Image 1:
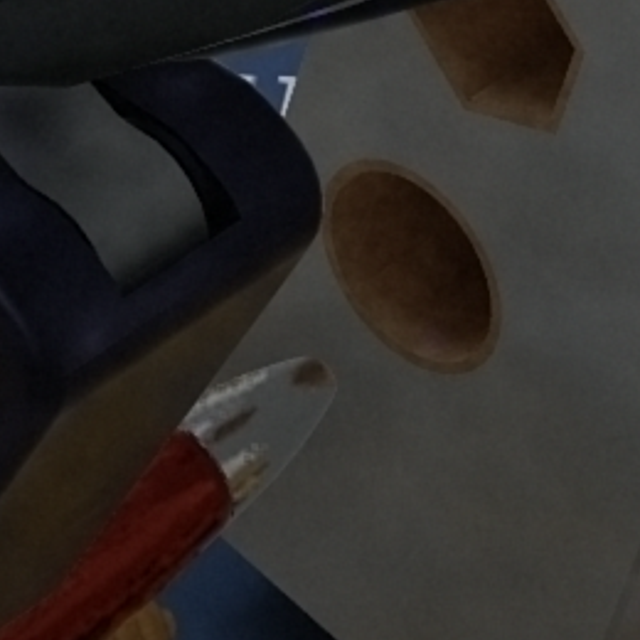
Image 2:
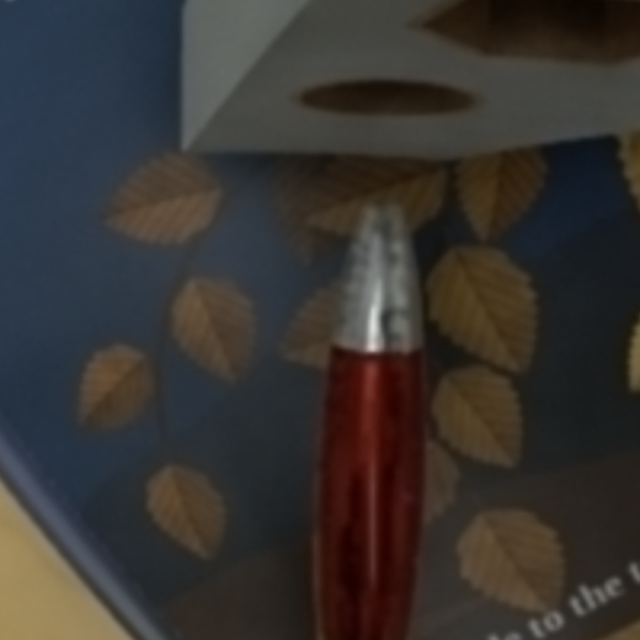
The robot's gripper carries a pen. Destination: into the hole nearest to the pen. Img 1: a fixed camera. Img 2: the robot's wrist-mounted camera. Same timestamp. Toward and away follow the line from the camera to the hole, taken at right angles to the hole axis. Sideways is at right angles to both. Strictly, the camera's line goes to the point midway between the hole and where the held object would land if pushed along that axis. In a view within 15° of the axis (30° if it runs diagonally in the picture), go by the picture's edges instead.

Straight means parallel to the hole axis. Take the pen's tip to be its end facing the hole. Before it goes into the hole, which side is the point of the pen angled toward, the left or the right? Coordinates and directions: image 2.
It's angled toward the right.
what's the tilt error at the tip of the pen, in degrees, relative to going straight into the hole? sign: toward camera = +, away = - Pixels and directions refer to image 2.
+4.7°
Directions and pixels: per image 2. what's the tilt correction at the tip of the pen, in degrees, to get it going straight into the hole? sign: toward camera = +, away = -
-4.7°
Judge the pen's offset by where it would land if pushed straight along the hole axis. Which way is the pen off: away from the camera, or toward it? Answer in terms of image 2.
away
